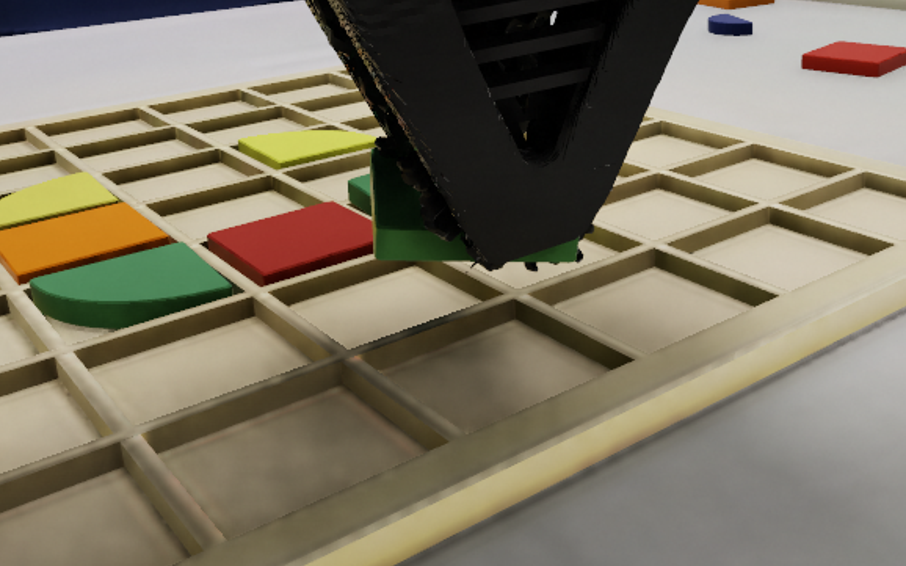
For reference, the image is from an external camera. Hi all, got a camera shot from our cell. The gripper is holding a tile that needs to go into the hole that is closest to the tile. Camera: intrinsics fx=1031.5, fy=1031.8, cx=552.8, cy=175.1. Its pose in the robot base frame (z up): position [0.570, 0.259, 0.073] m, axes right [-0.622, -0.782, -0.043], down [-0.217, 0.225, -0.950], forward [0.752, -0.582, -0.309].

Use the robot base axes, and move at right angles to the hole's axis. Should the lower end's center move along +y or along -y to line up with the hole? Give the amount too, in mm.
1.7 mm +y

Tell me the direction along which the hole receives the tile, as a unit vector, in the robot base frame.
[0.00, 0.00, -1.00]

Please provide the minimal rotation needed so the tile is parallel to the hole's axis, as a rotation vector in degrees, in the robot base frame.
[-4, 10, 0]

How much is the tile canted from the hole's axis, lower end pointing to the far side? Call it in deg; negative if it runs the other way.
6.1

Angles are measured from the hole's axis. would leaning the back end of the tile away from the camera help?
yes

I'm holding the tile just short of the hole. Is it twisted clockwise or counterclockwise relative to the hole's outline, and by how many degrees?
Clockwise, 27.8 degrees.

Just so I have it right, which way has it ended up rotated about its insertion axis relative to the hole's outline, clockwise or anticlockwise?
Clockwise

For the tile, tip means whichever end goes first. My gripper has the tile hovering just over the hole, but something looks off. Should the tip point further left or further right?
Further right.

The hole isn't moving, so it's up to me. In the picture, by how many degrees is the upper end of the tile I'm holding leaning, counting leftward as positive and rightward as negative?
-8.4°

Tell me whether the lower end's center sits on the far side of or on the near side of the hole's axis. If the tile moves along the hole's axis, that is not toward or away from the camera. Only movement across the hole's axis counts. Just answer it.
Far side

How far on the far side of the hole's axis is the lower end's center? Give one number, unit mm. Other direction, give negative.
6.8
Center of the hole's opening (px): (493, 358)
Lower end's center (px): (466, 217)
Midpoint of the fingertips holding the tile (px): (493, 210)
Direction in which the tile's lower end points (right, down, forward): [-0.11, 0.91, 0.39]
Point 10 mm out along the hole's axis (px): (489, 291)
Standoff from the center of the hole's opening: 18.3 mm
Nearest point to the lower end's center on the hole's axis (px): (485, 233)
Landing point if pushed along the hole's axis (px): (475, 337)
